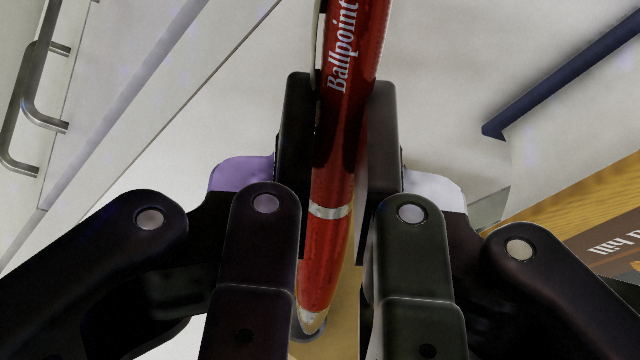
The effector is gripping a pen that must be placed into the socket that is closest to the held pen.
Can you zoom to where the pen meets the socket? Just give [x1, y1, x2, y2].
[240, 200, 400, 360]
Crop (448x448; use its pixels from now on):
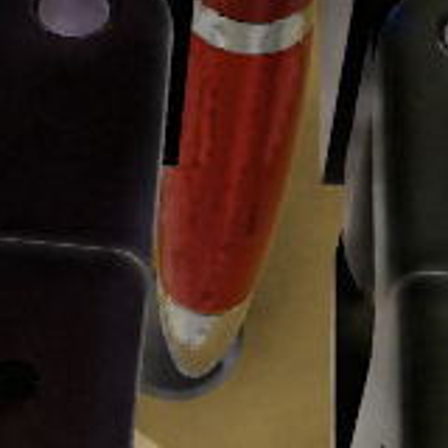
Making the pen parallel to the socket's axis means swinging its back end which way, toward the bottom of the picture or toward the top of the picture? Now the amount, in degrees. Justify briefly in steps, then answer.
Leading end at (193, 364)
50 mm back along its center line: (244, 30)
If it were straight, that would be at (208, 215)
The difference has a component of 200.4 px toward the top of the picture
At about 10.92 px/mm, that's 200.4 / 10.92 = 18.4 mm
Its back end leans asin(18.4 / 50) = 22° that way, so its leading end points toward the bottom of the picture
So: 22° down
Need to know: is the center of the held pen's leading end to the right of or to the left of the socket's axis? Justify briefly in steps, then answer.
Leading end at (193, 364), socket at (175, 333)
Gap along the axis ≈ 1.3 mm
Pushed straight in, it lands at (193, 367)
Its miss has a component of 17.5 px to the right
Scale that way ≈ 9.4 px/mm
Offset = 17.5 / 9.4 = 1.9 mm
So: Right
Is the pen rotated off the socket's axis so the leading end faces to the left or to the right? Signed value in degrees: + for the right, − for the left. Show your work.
Leading end at (193, 364)
50 mm back along its center line: (244, 30)
If it were straight, that would be at (208, 215)
The difference has a component of 37.6 px to the right
At about 11.62 px/mm, that's 37.6 / 11.62 = 3.2 mm
Its back end leans asin(3.2 / 50) = 4° that way, so its leading end points to the left
So: -4
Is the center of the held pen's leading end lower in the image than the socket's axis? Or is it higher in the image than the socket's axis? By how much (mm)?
3.7 mm lower
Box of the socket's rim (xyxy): [117, 276, 234, 391]
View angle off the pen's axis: 36°
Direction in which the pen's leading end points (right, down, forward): [-0.10, 0.73, 0.67]
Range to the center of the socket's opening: 22.0 cm
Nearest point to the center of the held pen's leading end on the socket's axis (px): (176, 329)
